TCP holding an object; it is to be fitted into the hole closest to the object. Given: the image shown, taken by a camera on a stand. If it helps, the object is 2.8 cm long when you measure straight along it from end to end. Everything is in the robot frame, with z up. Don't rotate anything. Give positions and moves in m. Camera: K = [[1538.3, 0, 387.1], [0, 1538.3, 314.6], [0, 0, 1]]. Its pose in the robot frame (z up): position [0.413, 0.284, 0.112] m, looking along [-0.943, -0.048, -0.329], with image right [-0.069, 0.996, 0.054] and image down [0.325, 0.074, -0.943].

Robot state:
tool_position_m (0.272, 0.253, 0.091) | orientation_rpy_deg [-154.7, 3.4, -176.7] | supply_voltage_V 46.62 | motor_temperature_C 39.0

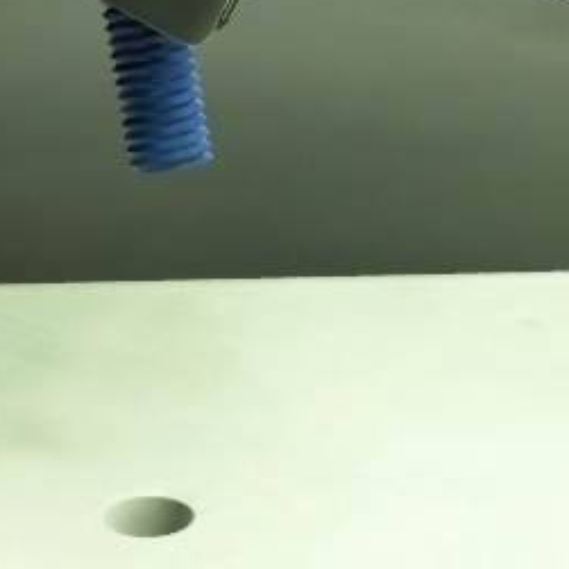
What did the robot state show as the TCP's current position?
(0.272, 0.253, 0.091)

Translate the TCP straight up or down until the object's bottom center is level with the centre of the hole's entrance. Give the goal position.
(0.272, 0.253, 0.055)

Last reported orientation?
[-154.7, 3.4, -176.7]

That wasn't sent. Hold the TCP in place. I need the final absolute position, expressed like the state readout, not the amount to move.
(0.272, 0.253, 0.091)
